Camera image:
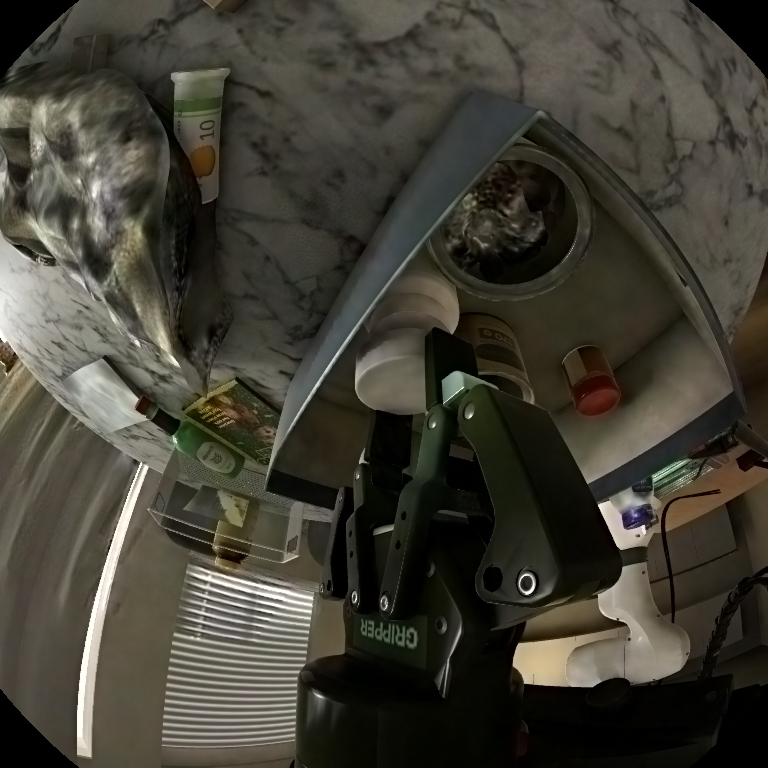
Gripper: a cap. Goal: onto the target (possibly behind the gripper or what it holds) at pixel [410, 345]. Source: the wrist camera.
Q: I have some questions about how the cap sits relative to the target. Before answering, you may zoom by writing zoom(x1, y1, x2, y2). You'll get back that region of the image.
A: zoom(320, 250, 510, 440)
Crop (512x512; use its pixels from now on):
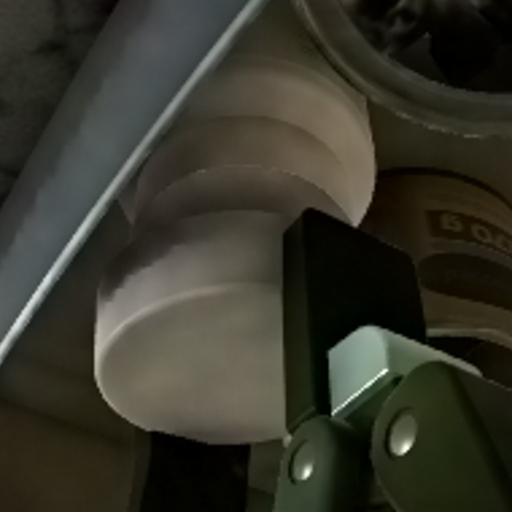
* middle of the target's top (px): (243, 257)
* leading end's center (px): (232, 302)
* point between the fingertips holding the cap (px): (264, 321)
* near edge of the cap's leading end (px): (234, 208)
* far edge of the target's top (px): (241, 334)
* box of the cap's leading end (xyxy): [97, 208, 364, 376]
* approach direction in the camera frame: [0.06, -0.77, 0.64]
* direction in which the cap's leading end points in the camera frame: [-0.03, -0.83, 0.56]
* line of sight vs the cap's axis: 53°
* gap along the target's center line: 8.2 mm
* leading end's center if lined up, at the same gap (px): (242, 290)
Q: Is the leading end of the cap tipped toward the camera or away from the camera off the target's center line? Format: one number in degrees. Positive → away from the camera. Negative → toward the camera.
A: -6
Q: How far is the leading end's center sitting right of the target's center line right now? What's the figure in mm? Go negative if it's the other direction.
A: -1.8
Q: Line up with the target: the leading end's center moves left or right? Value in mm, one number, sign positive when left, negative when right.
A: -1.8
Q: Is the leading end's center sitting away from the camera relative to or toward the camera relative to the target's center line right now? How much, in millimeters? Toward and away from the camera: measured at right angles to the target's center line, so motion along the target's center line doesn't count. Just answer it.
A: away, 3.0 mm
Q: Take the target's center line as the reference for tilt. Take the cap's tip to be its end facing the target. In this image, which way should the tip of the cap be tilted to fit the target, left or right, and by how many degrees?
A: Right, 5 degrees
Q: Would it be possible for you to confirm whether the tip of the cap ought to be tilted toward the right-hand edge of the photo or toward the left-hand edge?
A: It ought to be tilted toward the right-hand edge.
